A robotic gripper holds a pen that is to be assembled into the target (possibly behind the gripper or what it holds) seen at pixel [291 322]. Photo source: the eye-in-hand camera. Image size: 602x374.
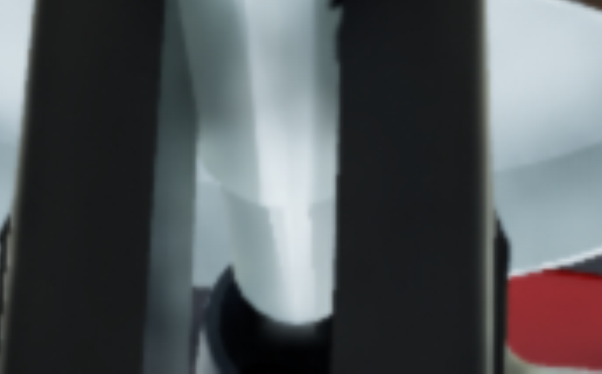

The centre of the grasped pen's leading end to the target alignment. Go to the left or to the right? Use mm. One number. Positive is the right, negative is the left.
+0.5

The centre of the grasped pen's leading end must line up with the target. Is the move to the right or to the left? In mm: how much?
right, 0.5 mm

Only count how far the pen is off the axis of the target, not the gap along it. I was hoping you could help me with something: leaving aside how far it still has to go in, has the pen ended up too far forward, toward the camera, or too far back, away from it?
back

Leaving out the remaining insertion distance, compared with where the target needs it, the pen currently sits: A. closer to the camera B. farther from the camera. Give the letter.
B

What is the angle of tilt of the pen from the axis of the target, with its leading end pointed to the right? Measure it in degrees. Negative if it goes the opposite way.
+5.4

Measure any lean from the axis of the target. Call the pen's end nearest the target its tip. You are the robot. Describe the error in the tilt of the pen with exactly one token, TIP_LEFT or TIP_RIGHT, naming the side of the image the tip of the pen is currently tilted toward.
TIP_RIGHT
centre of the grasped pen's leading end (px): (297, 259)
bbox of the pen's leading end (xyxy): [232, 195, 363, 323]
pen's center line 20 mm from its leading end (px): (289, 152)
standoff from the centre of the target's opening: 8.9 mm
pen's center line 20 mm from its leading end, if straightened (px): (320, 153)
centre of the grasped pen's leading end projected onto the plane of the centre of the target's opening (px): (289, 299)
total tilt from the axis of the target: 5.6°
